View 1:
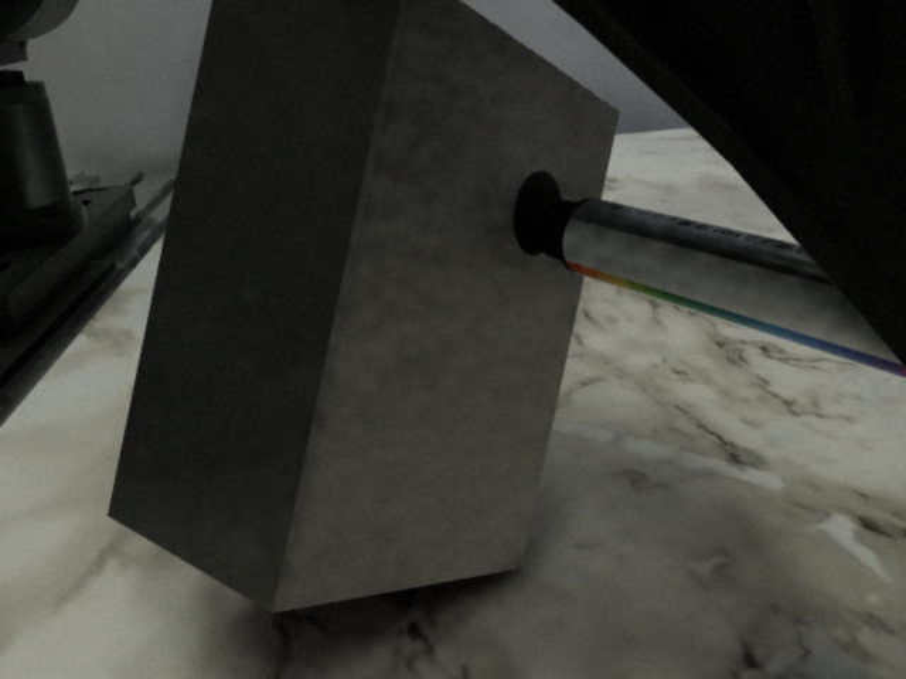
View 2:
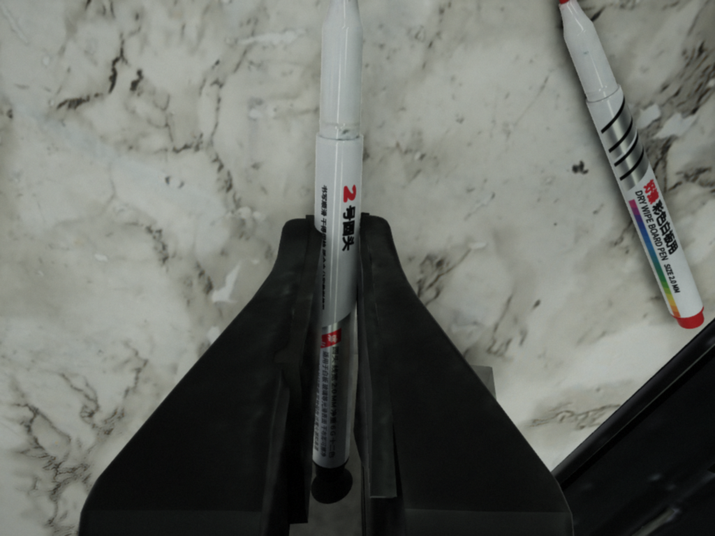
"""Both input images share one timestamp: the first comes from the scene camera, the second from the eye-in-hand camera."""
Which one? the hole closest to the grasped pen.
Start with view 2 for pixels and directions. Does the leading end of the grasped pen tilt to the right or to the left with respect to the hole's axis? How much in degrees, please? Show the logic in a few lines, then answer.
Leading end at (329, 471)
50 mm back along its center line: (333, 332)
If it were straight, that would be at (280, 340)
The difference has a component of 52.8 px to the right
At about 3.95 px/mm, that's 52.8 / 3.95 = 13.4 mm
Its tail end leans asin(13.4 / 50) = 16° that way, so its leading end points to the left
Answer: 16 deg left
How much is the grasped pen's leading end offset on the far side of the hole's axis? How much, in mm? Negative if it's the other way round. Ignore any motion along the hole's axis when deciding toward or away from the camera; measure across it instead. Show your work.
View 2: leading end at (329, 471), hole at (331, 484)
View 1: leading end at (556, 228), hole at (538, 213)
Let g be the gap along the axis, d the offset away from view 2's camera, and s the offset to the right in view 2
s ≈ 0.8 mm
In view 2 it looks 3.6 mm out along the axis: 0.66 g + 0.75 d = 3.6
In view 1 it looks 1.9 mm across the axis (down is positive): 0.84 d + 0.55 s = 1.9
Solving: g = 3.5 mm, d = 1.7 mm
Answer: 1.7
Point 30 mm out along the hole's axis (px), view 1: (725, 233)
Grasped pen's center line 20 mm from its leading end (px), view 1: (655, 255)
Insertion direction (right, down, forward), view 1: [-0.77, -0.18, 0.62]
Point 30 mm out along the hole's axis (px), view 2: (304, 412)
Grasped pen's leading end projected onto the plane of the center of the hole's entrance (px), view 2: (332, 479)
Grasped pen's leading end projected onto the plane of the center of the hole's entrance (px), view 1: (537, 226)
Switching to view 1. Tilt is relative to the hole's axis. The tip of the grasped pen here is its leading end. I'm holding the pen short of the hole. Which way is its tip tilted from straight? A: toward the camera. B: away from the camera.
B
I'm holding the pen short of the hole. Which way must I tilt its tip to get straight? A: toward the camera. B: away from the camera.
A
